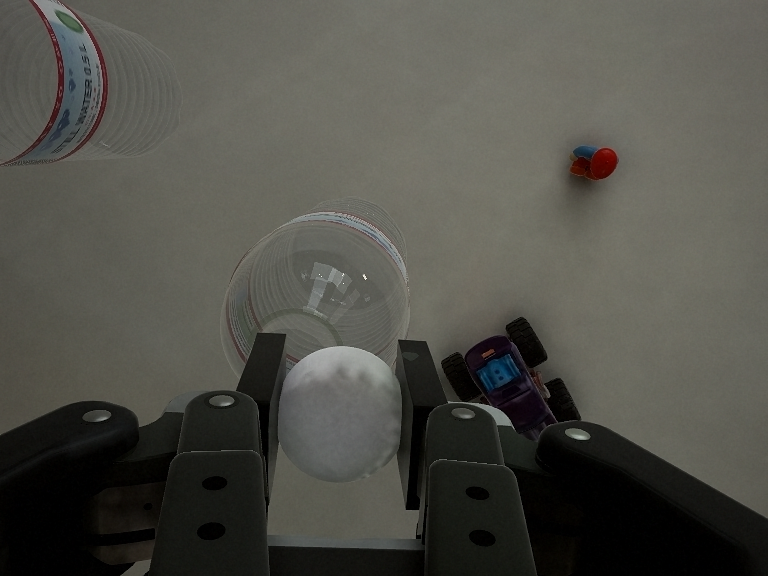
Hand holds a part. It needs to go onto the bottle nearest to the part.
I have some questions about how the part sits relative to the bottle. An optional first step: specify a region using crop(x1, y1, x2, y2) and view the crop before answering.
crop(170, 256, 490, 576)
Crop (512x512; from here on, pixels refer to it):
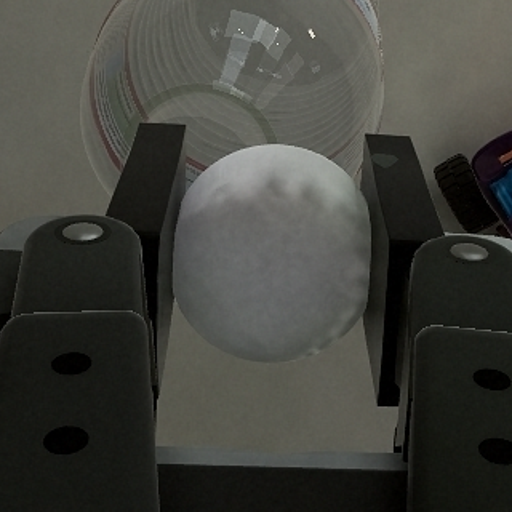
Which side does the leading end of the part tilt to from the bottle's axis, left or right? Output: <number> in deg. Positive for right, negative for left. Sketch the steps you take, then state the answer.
Leading end at (274, 238)
10 mm back along its center line: (273, 268)
If it were straight, that would be at (267, 268)
The difference has a component of 5.8 px right
At about 7.52 px/mm, that's 5.8 / 7.52 = 0.8 mm
Its rear end leans asin(0.8 / 10) = 5° that way, so its leading end points left
=> -5
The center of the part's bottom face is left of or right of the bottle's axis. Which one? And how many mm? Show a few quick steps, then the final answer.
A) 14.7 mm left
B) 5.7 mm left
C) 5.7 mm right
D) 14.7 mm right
Leading end at (274, 238), bottle at (190, 182)
Gap along the axis ≈ 21.7 mm
Pushed straight on, it lands at (285, 185)
Its miss has a component of 90.7 px right
Scale that way ≈ 6.17 px/mm
Offset = 90.7 / 6.17 = 14.7 mm
=> D
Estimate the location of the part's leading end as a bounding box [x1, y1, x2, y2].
[174, 143, 373, 329]
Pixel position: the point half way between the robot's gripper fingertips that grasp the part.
(275, 198)
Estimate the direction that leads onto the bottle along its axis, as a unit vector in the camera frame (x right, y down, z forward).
[0.02, -0.22, 0.98]
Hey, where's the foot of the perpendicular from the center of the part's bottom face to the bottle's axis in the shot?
(166, 234)
